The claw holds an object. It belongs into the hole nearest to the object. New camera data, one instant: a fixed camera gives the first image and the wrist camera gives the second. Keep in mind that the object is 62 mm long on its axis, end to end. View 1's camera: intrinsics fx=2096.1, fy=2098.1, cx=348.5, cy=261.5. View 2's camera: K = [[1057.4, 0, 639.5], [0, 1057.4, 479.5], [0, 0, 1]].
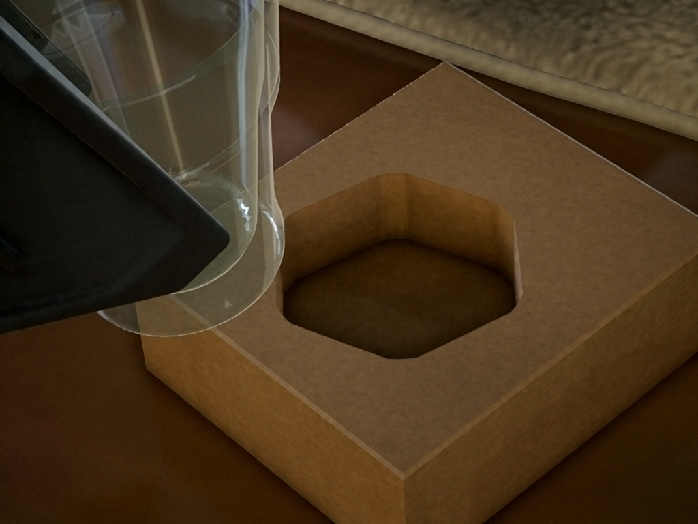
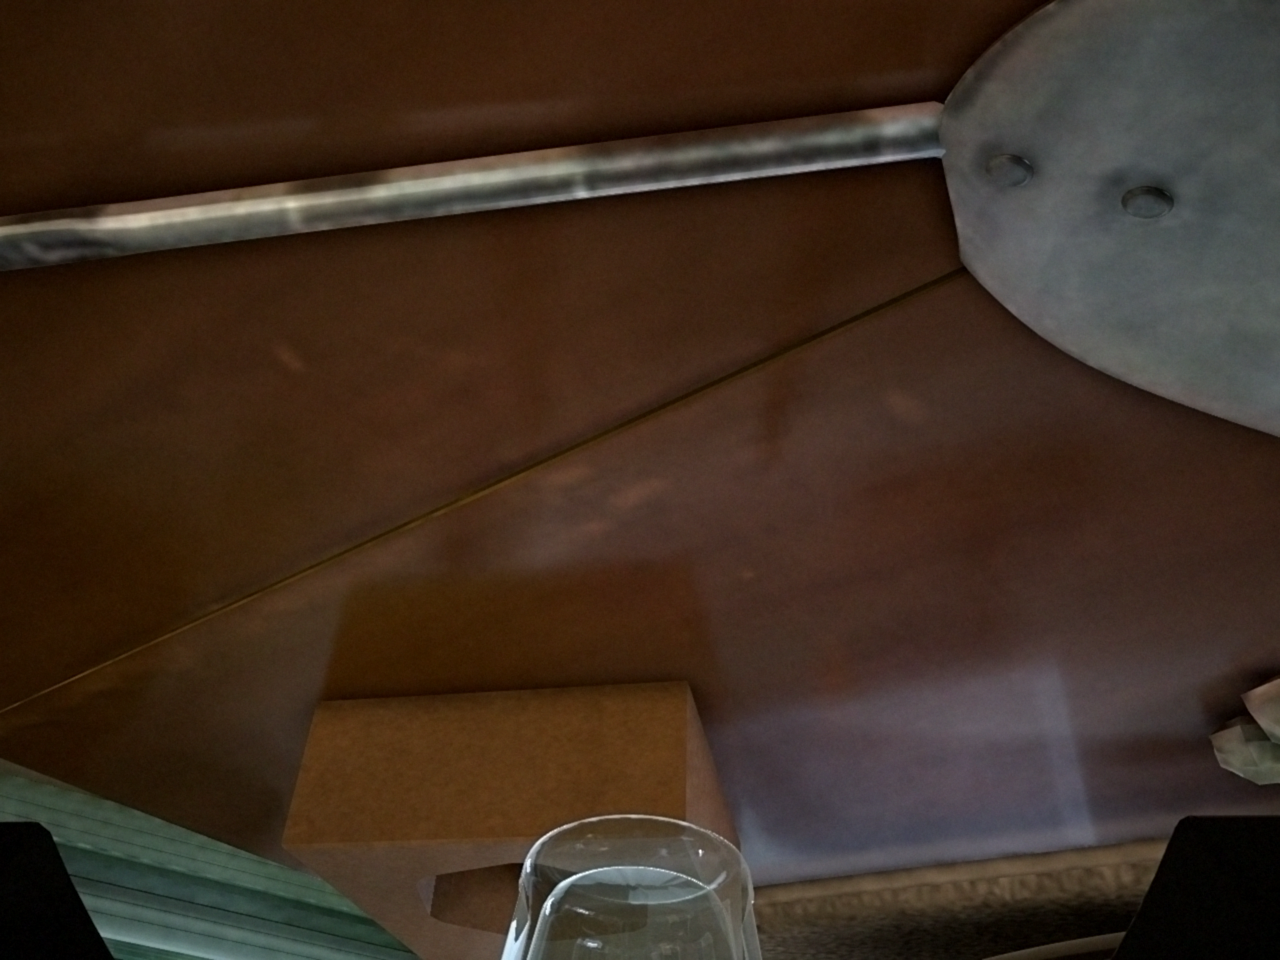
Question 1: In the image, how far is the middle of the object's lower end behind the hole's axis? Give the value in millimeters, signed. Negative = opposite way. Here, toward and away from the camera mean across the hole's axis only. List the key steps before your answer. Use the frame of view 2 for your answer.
View 2: leading end at (637, 864), hole at (535, 905)
View 1: leading end at (183, 261), hole at (397, 261)
Let g be the gap along the axis, d the offset away from view 2's camera, and s the offset to the right in view 2
s ≈ 17.1 mm
In view 2 it looks -7.3 mm out along the axis: 0.96 g + 0.29 d - 0.01 s = -7.3
In view 1 it looks -36.9 mm across the axis (right is positive): 0.89 d - 0.46 s = -36.9
Solving: g = 2.4 mm, d = -32.6 mm
Final answer: -32.6
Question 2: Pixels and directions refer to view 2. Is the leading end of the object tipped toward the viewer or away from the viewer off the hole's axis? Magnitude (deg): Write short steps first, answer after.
Leading end at (637, 864)
10 mm back along its center line: (634, 926)
If it were straight, that would be at (634, 928)
The difference has a component of 2.1 px toward the viewer
At about 1.94 px/mm, that's 2.1 / 1.94 = 1.1 mm
Its back end leans asin(1.1 / 10) = 6° that way, so its leading end points away from the viewer
Final answer: away, 6 deg
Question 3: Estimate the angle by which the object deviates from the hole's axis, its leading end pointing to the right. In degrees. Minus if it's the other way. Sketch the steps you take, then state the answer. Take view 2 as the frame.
Leading end at (637, 864)
10 mm back along its center line: (634, 926)
If it were straight, that would be at (634, 928)
The difference has a component of 0.6 px to the left
At about 6.46 px/mm, that's 0.6 / 6.46 = 0.1 mm
Its back end leans asin(0.1 / 10) = 1° that way, so its leading end points to the right
Final answer: 1
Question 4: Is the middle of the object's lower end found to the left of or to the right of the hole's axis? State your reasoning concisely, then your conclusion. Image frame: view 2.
Leading end at (637, 864), hole at (535, 905)
Gap along the axis ≈ 2.3 mm
Pushed straight in, it lands at (637, 849)
Its miss has a component of 98.2 px to the right
Scale that way ≈ 5.74 px/mm
Offset = 98.2 / 5.74 = 17.1 mm
Final answer: right
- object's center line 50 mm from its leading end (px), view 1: (118, 46)
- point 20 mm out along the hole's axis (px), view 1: (393, 175)
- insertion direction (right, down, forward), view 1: [0.05, 0.72, 0.70]
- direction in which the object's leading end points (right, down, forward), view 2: [0.04, -0.70, 0.71]
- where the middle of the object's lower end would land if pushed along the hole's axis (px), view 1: (184, 271)
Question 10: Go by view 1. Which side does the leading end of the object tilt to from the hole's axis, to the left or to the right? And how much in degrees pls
right, 6 deg
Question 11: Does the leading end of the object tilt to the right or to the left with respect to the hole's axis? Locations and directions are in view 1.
right
